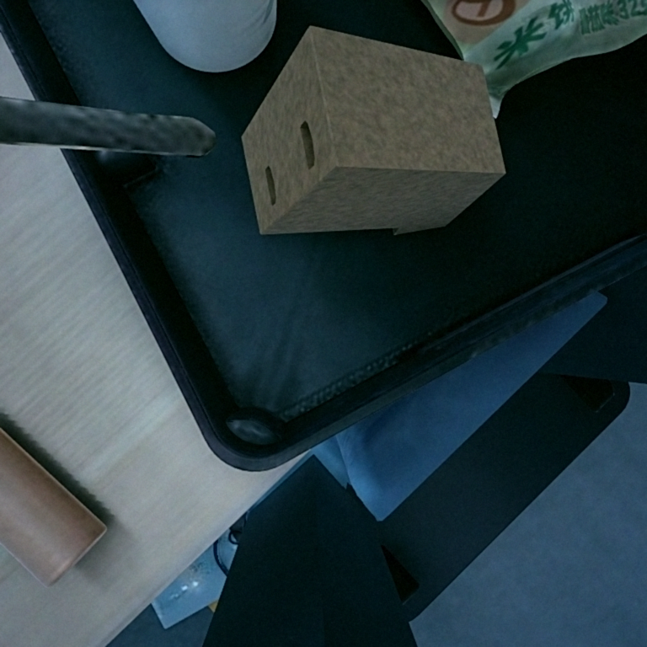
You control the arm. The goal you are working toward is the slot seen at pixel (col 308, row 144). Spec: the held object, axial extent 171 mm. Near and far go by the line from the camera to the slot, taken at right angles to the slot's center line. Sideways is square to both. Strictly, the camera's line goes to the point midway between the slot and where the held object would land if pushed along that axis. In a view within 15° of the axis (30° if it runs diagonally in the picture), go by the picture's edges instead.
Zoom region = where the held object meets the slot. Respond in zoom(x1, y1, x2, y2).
zoom(40, 0, 350, 310)
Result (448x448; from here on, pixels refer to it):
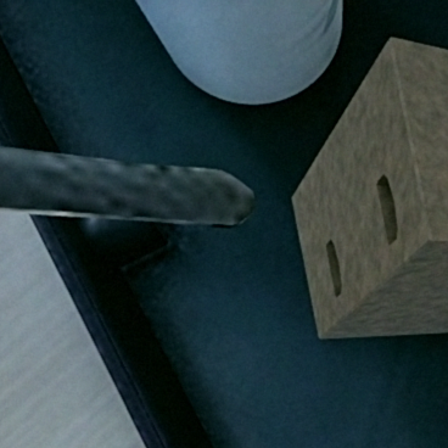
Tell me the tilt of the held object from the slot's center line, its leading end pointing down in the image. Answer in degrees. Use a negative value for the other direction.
2
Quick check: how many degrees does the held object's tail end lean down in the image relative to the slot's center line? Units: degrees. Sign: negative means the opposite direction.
-2
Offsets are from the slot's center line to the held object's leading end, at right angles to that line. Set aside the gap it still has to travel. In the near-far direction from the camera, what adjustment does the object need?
Move it nearer the camera.
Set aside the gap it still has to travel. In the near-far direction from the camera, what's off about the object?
It's too far from the camera.
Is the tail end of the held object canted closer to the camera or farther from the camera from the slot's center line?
Closer
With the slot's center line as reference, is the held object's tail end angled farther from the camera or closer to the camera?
Closer
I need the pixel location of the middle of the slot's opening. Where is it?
(388, 208)
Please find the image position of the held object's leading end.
(253, 200)
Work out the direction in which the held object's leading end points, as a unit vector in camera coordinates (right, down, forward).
[0.82, -0.15, 0.56]
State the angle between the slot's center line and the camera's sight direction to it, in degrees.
61
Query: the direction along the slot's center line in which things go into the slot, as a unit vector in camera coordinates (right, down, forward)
[0.85, -0.15, 0.50]
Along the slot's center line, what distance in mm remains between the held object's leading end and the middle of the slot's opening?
21.3 mm
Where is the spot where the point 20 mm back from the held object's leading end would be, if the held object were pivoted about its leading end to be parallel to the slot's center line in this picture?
(128, 192)
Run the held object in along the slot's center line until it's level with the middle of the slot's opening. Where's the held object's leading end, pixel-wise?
(362, 208)
